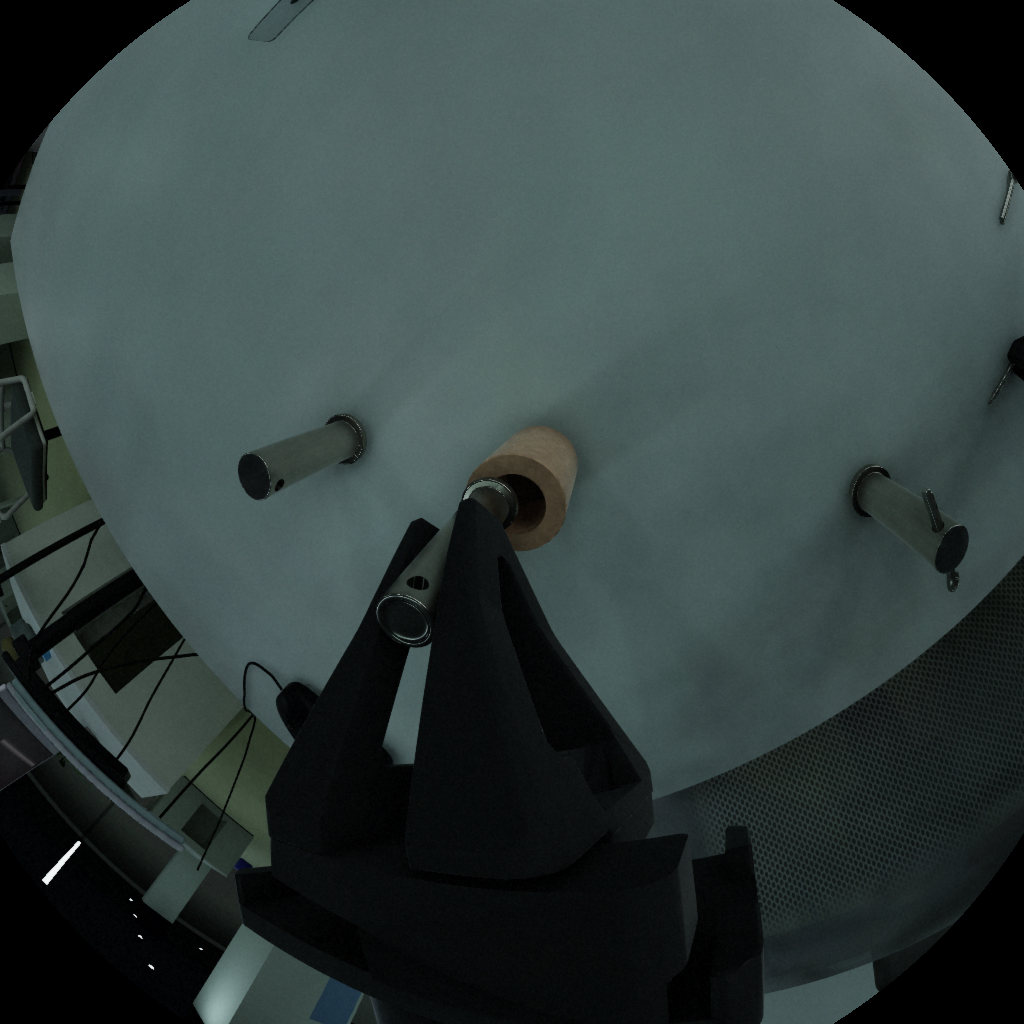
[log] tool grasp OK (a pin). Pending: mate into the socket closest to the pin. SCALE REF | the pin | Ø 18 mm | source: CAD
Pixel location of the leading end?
x=490, y=503
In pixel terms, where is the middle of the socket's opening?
x=513, y=504
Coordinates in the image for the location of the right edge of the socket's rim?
x=546, y=507
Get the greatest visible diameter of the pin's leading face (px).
57 px
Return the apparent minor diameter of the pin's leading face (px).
51 px
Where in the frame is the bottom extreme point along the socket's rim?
x=513, y=534
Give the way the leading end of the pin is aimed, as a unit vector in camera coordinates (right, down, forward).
[0.21, -0.37, 0.90]
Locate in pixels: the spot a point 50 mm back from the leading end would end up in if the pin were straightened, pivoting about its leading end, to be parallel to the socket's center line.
x=428, y=585
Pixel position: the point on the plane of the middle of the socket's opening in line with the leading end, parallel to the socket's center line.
x=491, y=503
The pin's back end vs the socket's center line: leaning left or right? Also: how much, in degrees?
0°
